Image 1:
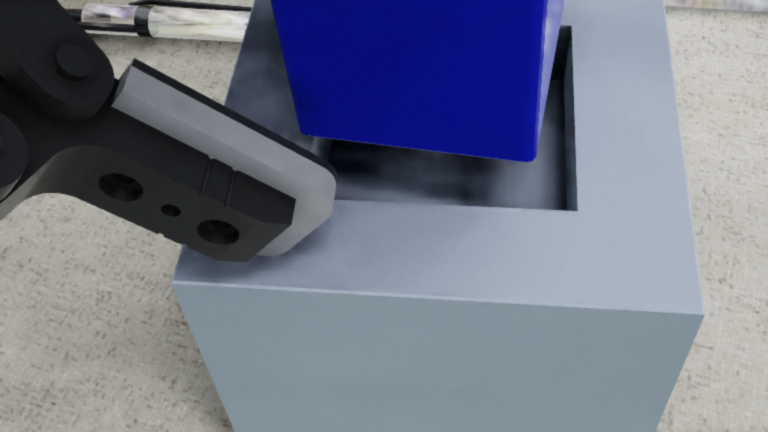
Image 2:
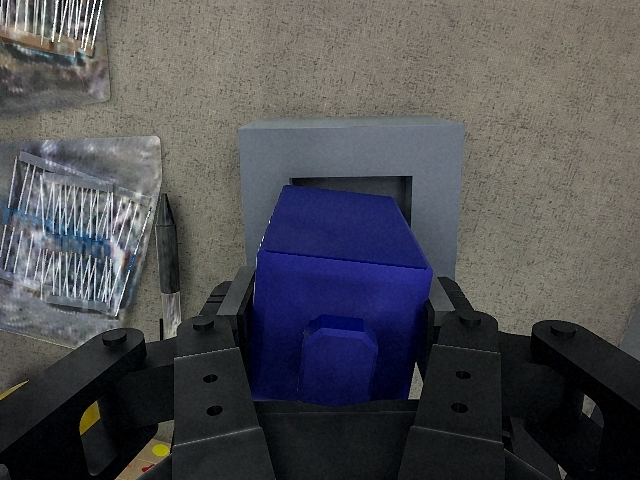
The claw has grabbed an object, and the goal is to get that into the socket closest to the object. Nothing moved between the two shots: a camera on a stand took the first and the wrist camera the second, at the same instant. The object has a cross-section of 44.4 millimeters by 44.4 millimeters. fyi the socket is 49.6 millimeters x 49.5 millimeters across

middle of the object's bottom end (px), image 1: (437, 68)
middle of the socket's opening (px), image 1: (445, 106)
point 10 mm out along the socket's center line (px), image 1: (445, 68)
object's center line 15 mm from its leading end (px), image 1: (434, 8)
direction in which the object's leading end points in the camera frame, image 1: [0.08, 0.61, 0.79]
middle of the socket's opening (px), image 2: (350, 235)
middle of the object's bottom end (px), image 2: (332, 242)
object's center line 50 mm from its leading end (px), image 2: (333, 294)
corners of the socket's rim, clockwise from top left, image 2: (288, 177), (412, 174), (409, 290), (293, 292)
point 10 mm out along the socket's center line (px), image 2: (352, 242)
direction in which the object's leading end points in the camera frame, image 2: [0.01, -0.32, 0.95]
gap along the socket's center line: 2.4 mm
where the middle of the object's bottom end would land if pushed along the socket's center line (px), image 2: (332, 241)
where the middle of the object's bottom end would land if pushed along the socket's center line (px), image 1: (437, 77)
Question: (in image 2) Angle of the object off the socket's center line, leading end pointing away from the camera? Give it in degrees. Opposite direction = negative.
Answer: -1.7
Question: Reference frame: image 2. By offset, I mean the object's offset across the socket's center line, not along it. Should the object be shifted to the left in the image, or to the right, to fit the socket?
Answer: It should be shifted to the right.
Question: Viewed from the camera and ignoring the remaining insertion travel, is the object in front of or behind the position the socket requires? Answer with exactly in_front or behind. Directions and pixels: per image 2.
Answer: behind
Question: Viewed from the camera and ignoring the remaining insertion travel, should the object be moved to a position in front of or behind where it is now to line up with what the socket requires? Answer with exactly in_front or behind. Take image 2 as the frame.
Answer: in_front
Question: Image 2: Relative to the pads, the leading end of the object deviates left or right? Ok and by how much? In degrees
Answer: left, 0.6 deg
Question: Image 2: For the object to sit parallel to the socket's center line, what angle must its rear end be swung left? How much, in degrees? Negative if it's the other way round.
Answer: -0.3
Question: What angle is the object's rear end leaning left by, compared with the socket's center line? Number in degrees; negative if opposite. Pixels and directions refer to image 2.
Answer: 0.3
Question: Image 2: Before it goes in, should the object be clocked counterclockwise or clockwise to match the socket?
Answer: counterclockwise
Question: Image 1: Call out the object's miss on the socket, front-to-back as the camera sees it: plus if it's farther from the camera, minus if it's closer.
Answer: +7.9 mm
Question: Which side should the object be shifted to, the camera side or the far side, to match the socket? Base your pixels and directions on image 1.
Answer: The camera side, 7.9 mm.
